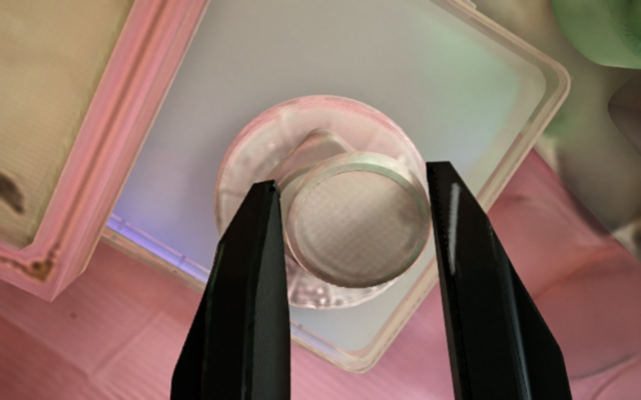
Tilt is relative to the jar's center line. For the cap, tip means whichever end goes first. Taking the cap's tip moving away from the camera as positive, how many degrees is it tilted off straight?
-4°
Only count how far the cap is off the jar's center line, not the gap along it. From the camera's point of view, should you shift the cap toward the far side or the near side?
The far side
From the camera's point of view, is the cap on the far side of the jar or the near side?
The near side
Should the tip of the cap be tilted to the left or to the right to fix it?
The tip should be tilted to the left.
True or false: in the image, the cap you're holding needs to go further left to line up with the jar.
True
